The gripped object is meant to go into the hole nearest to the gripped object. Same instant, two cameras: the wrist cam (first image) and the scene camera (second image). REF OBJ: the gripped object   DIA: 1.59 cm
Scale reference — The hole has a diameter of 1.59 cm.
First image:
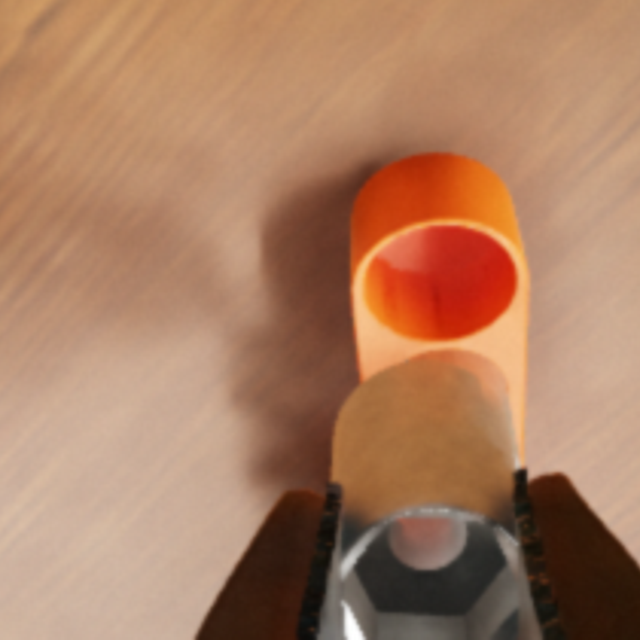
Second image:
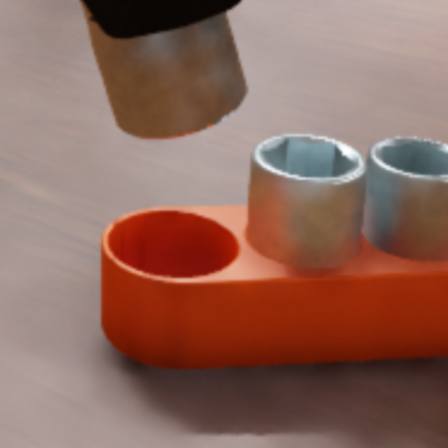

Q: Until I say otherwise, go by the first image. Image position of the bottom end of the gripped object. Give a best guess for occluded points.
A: [421, 437]
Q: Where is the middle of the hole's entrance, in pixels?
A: [440, 285]
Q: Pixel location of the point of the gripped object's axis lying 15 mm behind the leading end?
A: [429, 547]
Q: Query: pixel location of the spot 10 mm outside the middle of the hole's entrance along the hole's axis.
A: [448, 358]
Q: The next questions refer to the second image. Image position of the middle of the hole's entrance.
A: [172, 242]
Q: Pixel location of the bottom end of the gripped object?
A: [182, 106]
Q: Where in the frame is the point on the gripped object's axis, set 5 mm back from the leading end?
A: [170, 68]
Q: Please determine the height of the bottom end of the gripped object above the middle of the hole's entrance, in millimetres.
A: 19.3
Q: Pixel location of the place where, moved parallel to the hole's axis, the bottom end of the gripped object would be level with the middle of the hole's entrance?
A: [176, 255]
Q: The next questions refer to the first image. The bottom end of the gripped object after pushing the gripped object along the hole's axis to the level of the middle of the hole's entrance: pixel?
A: [409, 286]
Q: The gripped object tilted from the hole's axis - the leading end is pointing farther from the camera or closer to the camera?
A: Farther
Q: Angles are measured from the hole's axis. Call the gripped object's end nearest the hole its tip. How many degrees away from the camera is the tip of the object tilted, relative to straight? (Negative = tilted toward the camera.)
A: 18°
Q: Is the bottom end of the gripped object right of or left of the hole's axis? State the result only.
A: Left
